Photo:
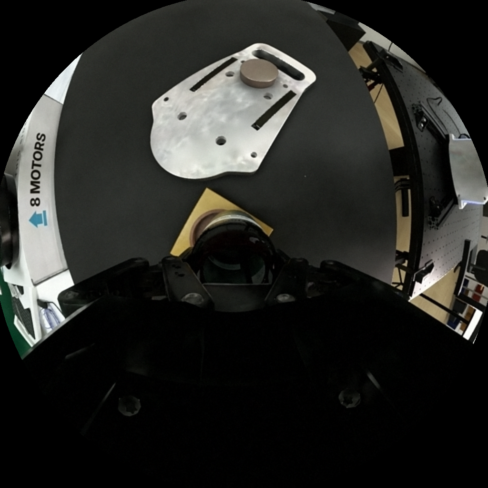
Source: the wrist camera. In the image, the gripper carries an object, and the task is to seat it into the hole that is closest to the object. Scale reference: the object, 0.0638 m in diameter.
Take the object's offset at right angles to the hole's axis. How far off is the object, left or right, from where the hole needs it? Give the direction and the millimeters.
16.8 mm right
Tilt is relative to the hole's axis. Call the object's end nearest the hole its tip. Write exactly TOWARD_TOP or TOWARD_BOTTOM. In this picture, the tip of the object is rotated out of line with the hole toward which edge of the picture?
TOWARD_TOP
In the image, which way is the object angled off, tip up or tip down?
Tip up
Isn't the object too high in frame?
Yes
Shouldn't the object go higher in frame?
No
